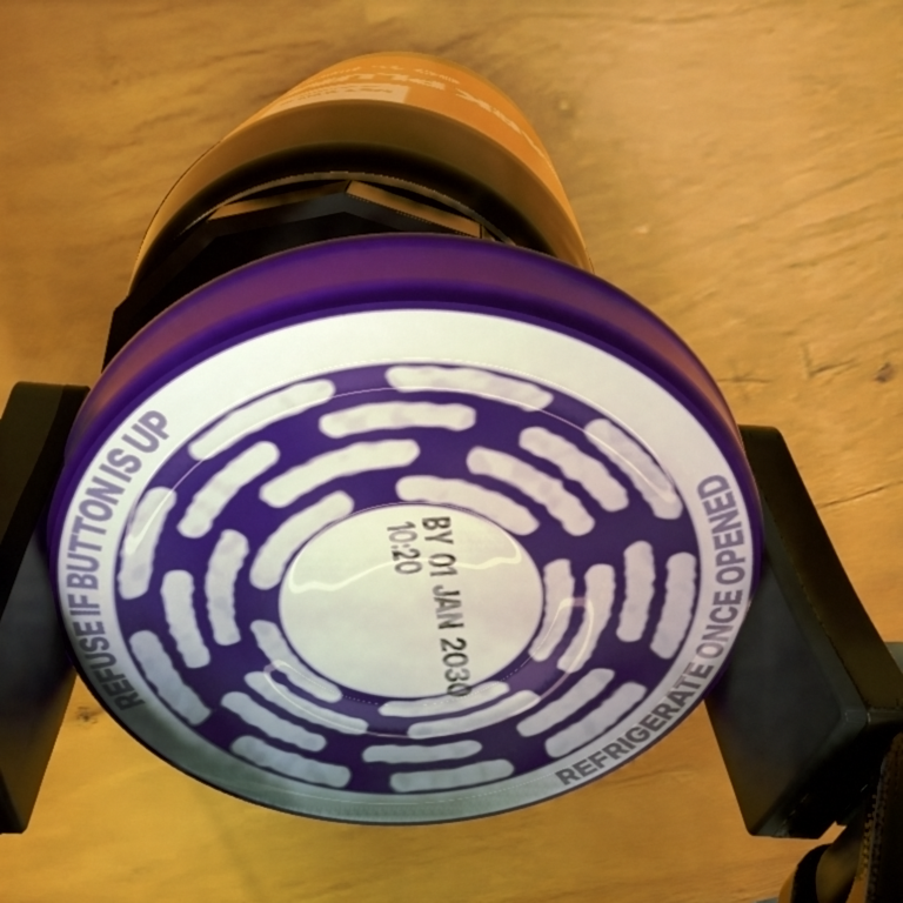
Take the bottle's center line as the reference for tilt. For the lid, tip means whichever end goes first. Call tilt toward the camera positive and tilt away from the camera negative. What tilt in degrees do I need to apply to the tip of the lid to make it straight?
-8°
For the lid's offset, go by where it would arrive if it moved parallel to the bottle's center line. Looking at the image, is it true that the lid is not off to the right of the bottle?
No
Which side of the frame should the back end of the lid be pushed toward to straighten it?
Left
